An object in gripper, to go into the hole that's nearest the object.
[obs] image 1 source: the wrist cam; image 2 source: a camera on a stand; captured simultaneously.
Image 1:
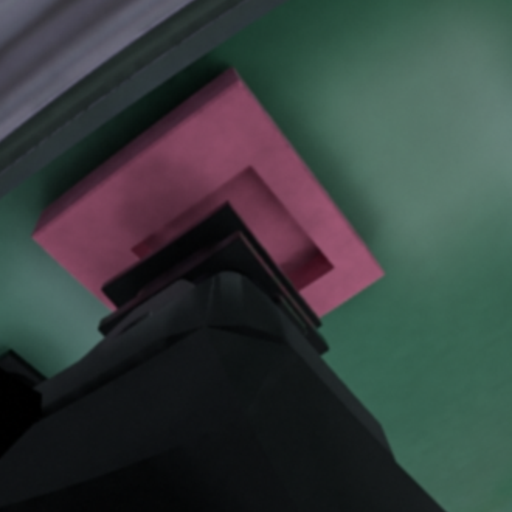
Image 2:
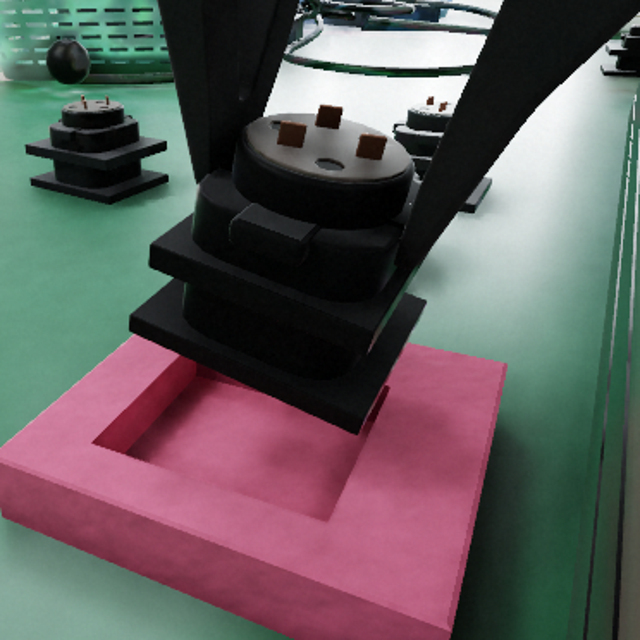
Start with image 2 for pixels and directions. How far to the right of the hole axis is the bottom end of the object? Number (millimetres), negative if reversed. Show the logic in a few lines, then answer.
Leading end at (283, 323), hole at (248, 413)
Gap along the axis ≈ 17.4 mm
Pushed straight in, it lands at (279, 397)
Its miss has a component of 30.1 px to the right
Scale that way ≈ 5.0 px/mm
Offset = 30.1 / 5.0 = 6.0 mm
So: +6.0
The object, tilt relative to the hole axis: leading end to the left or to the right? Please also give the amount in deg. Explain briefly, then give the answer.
Leading end at (283, 323)
30 mm back along its center line: (319, 176)
If it were straight, that would be at (291, 166)
The difference has a component of 27.5 px to the right
At about 6.12 px/mm, that's 27.5 / 6.12 = 4.5 mm
Its rear end leans asin(4.5 / 30) = 9° that way, so its leading end points to the left
So: 9 degrees left
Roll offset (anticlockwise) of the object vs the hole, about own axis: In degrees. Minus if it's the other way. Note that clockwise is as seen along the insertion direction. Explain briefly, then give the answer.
Across its leading end, its midline runs from (184, 282) to (393, 369)
Matched to the hole, that would run from (182, 283) to (394, 366)
So it's rolled about 2° clockwise
So: -2
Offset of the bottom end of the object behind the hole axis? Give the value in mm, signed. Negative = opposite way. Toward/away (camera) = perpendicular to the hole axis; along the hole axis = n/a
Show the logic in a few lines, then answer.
Image 2: leading end at (283, 323), hole at (248, 413)
Image 1: leading end at (213, 304), hole at (236, 260)
Let g be the gap along the axis, d the offset away from image 2's camera, and s the offset to the right in image 2
s ≈ 6.0 mm
In image 2 it looks 17.4 mm out along the axis: 0.8 g + 0.59 d - 0.02 s = 17.4
In image 1 it looks -8.5 mm across the axis (right is positive): -0.68 d - 0.74 s = -8.5
Solving: g = 17.5 mm, d = 6.0 mm
So: +6.0
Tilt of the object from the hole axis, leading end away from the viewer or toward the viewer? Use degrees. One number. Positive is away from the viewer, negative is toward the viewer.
+7
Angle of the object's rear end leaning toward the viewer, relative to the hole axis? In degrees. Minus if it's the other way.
+7
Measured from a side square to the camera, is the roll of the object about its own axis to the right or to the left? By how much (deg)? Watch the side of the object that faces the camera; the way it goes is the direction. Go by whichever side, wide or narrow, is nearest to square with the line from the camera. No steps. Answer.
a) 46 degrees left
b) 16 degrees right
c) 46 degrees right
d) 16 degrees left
d
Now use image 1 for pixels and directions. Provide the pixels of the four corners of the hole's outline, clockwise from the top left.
(129, 249), (250, 164), (335, 267), (225, 337)
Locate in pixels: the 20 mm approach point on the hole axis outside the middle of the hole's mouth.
(245, 303)
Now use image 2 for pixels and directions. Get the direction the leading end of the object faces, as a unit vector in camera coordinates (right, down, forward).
[-0.11, 0.77, 0.63]
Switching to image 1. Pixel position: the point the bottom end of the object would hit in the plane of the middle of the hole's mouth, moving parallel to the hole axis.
(208, 267)
